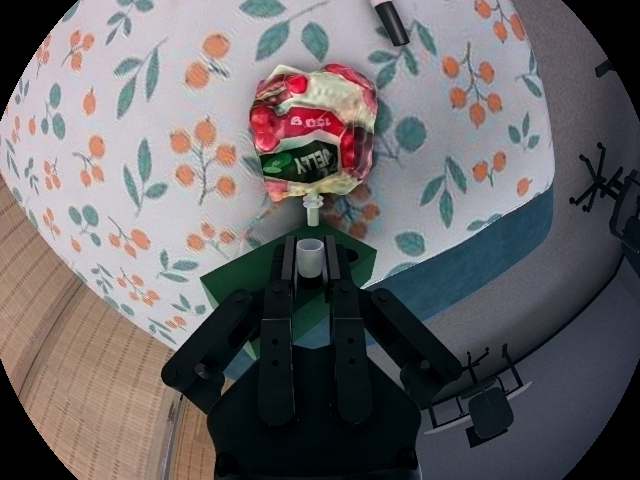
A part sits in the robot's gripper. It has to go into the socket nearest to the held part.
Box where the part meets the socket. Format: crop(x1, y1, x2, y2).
crop(260, 220, 360, 320)
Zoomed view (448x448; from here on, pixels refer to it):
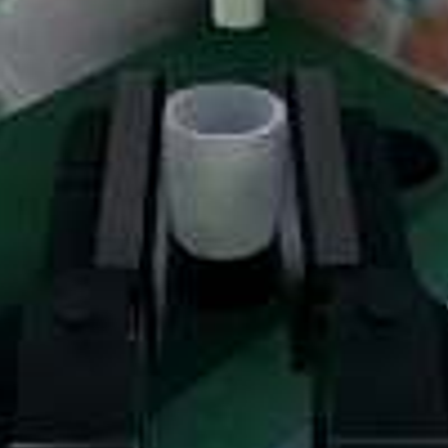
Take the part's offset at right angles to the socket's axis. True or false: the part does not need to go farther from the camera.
False
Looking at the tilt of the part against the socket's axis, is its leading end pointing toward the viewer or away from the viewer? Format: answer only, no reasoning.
Toward
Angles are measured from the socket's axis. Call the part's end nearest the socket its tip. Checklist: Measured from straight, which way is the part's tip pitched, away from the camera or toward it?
The tip is pitched 8° toward the camera.
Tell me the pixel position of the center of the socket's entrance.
[224, 272]
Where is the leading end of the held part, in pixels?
[223, 234]
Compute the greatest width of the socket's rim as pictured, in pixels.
108 px
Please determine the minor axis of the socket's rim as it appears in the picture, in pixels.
75 px
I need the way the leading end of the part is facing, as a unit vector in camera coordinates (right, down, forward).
[-0.02, 0.89, 0.45]
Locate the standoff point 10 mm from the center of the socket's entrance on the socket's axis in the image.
[225, 222]
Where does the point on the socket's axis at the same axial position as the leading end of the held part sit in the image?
[225, 225]
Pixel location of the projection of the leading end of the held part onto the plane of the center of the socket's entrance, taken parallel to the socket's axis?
[223, 281]
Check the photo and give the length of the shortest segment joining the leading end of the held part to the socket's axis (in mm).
2 mm
